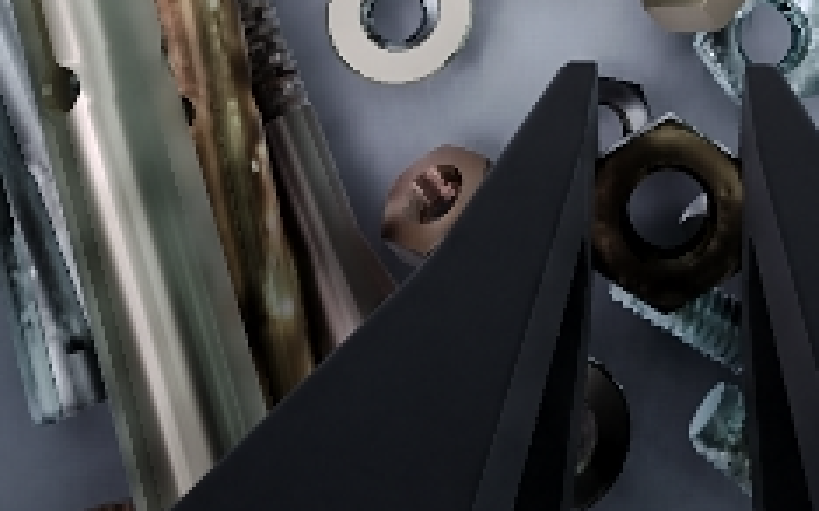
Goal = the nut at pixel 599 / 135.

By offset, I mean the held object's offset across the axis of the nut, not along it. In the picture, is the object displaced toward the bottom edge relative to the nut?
Yes

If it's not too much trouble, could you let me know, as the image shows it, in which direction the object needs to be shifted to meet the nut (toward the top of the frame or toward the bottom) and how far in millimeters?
Toward the top of the frame, 5 mm

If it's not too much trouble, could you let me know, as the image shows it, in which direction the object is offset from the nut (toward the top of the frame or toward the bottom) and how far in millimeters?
Toward the bottom of the frame, 5 mm

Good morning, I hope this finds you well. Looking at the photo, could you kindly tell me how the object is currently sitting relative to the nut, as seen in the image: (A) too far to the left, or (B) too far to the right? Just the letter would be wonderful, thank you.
B

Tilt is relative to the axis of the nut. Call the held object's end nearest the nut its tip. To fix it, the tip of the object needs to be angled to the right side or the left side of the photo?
It needs to be angled to the left side.
